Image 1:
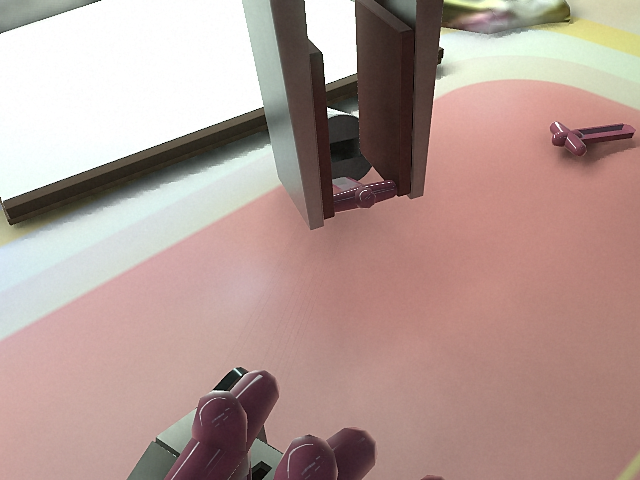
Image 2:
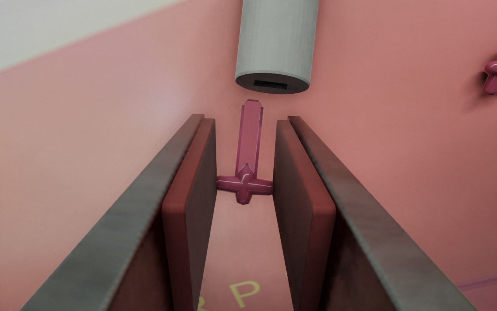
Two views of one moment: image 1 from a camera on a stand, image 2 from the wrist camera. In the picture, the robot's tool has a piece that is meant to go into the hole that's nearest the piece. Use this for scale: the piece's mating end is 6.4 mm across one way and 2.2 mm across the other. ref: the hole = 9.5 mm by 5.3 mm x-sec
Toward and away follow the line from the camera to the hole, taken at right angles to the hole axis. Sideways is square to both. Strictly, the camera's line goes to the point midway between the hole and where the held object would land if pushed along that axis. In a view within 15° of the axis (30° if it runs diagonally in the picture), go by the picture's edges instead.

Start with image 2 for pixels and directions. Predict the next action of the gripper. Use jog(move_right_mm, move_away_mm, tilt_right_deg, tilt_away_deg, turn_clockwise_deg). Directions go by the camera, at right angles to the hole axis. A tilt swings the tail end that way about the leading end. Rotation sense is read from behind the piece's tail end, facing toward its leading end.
jog(4.8, -7.4, -1, 2, 2)
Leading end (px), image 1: (336, 182)
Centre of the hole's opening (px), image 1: (343, 150)
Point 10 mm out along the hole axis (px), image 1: (352, 155)
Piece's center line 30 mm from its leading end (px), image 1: (367, 199)
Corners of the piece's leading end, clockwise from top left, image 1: (326, 181), (345, 176), (346, 183), (327, 188)
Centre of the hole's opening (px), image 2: (271, 84)
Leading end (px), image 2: (253, 100)
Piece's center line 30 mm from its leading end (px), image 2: (243, 200)
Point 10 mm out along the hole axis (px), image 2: (267, 121)
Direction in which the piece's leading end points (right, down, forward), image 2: [0.10, -0.99, 0.04]
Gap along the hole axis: 3.2 mm
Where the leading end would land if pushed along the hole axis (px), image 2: (254, 90)
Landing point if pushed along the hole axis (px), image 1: (333, 180)
